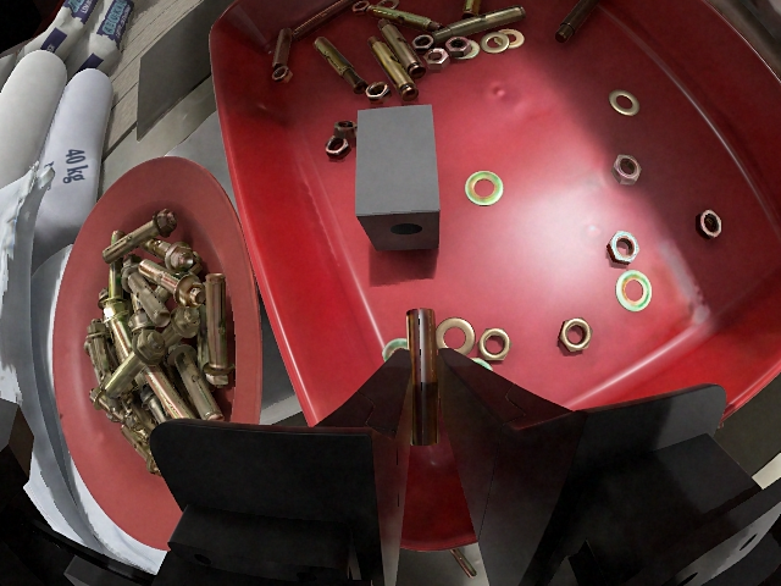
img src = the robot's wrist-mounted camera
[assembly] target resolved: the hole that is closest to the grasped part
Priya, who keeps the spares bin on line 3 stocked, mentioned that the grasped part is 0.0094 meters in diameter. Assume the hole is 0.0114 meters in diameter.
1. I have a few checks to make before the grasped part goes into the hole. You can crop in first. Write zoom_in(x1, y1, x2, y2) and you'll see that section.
zoom_in(240, 150, 550, 460)
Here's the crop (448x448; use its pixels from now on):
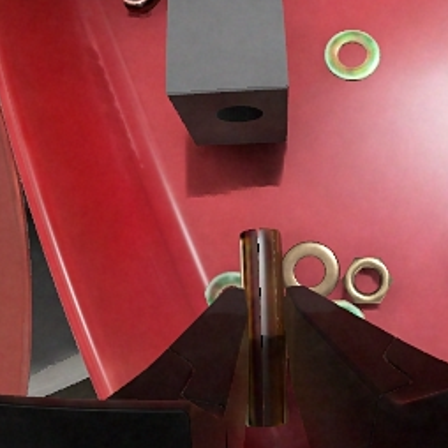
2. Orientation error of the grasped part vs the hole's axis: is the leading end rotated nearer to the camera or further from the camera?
further
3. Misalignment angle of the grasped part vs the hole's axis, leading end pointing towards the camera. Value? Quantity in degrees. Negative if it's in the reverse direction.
-7
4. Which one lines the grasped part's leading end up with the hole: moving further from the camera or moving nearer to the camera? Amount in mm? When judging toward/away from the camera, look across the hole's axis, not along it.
further, 0.6 mm
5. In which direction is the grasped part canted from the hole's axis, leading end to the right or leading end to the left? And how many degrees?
left, 1°
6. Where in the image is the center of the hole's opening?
(239, 114)
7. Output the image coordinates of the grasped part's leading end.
(260, 232)
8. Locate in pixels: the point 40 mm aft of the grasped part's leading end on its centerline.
(266, 413)
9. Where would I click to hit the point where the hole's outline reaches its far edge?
(240, 122)
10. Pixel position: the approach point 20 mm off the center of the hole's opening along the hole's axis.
(241, 197)
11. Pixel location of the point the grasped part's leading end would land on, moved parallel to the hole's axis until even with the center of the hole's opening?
(256, 112)
